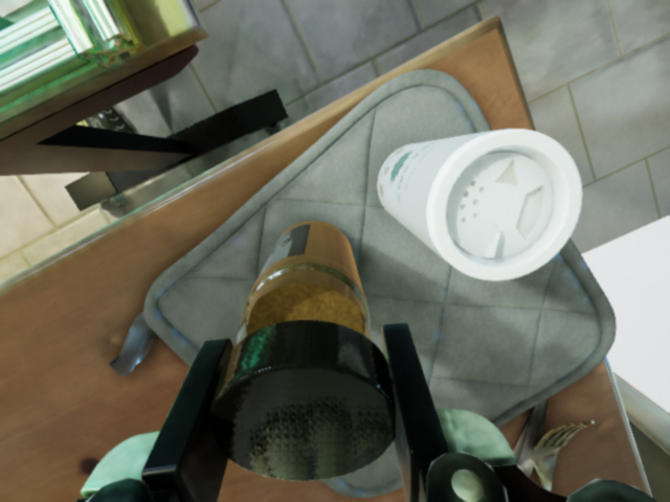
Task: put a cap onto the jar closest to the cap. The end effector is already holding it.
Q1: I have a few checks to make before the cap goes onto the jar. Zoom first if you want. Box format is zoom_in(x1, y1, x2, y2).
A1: zoom_in(130, 180, 430, 480)
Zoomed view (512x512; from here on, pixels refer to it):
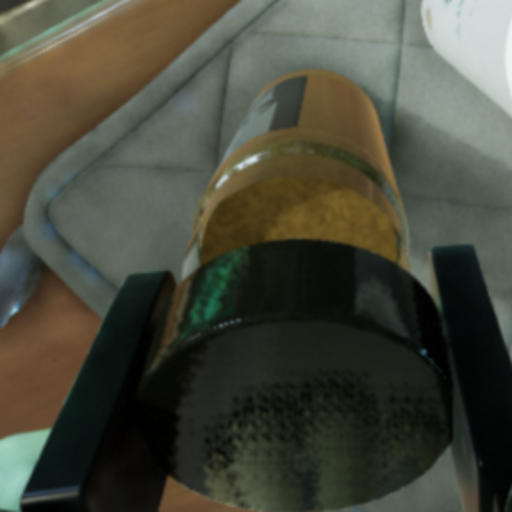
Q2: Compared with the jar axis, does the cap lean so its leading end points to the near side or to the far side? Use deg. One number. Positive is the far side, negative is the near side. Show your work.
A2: Leading end at [302, 345]
10 mm back along its center line: [299, 405]
If it were straight, that would be at [298, 392]
The difference has a component of 14.0 px to the far side
At about 5.95 px/mm, that's 14.0 / 5.95 = 2.4 mm
Its tail end leans asin(2.4 / 10) = 14° that way, so its leading end points to the near side
So: -14
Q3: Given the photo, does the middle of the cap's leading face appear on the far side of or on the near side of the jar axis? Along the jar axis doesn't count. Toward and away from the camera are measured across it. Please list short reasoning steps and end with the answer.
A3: Leading end at [302, 345], jar at [299, 257]
Gap along the axis ≈ 21.8 mm
Pushed straight on, it lands at [307, 272]
Its miss has a component of 14.3 px to the far side
Scale that way ≈ 4.68 px/mm
Offset = 14.3 / 4.68 = 3.1 mm
So: Far side
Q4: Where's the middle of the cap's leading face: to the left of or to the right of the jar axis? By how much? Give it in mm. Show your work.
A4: Leading end at [302, 345], jar at [299, 257]
Gap along the axis ≈ 21.8 mm
Pushed straight on, it lands at [307, 272]
Its miss has a component of 8.9 px right
Scale that way ≈ 5.25 px/mm
Offset = 8.9 / 5.25 = 1.7 mm
So: Right, 1.7 mm
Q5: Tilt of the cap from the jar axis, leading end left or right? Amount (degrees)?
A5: Left, 2°
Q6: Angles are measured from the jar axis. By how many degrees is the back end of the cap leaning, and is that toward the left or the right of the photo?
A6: 2°, toward the right.
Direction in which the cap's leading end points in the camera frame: [-0.04, -0.50, 0.87]
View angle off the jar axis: 29°
